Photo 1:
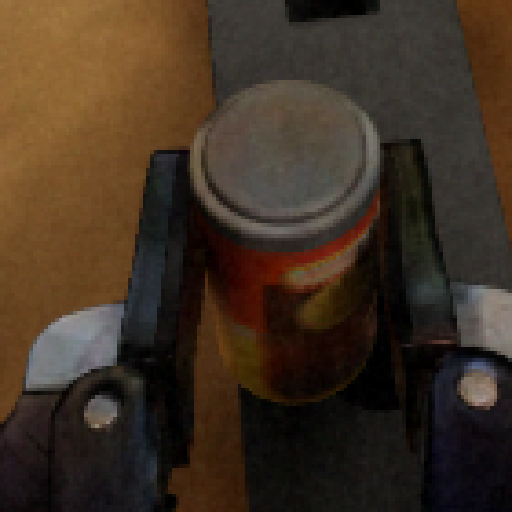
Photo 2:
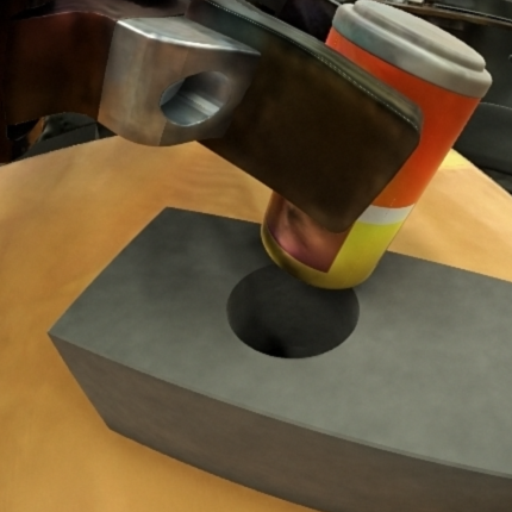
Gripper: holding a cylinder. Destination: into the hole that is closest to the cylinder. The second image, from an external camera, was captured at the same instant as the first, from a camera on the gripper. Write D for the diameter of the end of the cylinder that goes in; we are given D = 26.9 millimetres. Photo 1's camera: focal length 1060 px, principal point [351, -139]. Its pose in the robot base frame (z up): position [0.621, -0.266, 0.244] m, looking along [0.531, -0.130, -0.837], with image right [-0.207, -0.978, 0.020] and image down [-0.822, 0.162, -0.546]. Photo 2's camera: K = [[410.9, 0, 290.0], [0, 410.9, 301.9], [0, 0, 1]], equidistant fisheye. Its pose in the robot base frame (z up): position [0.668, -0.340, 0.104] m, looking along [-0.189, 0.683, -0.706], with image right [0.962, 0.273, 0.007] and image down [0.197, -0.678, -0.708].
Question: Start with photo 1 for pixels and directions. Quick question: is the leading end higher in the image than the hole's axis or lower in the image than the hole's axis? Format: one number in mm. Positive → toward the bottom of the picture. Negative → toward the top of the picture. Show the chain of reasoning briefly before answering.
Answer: Leading end at [297, 326], hole at [382, 323]
Gap along the axis ≈ 5.5 mm
Pushed straight in, it lands at [298, 331]
Its miss has a component of 8.6 px toward the bottom of the picture
Scale that way ≈ 6.16 px/mm
Offset = 8.6 / 6.16 = 1.4 mm
So: 1.4
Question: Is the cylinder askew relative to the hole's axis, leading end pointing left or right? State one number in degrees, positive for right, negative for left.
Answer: 1
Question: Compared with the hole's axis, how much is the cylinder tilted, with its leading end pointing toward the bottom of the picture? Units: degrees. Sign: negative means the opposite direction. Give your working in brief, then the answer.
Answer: Leading end at [297, 326]
50 mm back along its center line: [285, 149]
If it were straight, that would be at [288, 257]
The difference has a component of 113.7 px toward the top of the picture
At about 7.47 px/mm, that's 113.7 / 7.47 = 15.2 mm
Its top leans asin(15.2 / 50) = 18° that way, so its leading end points toward the bottom of the picture
So: 18
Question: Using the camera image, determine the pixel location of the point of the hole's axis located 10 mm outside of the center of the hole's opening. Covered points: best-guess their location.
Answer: [384, 312]
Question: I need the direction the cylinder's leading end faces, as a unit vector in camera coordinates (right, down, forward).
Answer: [0.00, 0.78, 0.63]
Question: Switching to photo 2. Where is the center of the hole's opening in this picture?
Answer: [293, 304]
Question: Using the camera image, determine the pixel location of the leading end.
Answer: [318, 243]
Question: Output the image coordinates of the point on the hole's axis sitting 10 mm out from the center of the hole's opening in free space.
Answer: [293, 267]
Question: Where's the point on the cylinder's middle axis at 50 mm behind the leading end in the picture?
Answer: [421, 31]
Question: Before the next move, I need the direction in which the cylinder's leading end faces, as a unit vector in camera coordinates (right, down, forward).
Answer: [-0.29, 0.59, 0.76]
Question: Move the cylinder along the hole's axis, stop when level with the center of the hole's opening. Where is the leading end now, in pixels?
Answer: [317, 262]
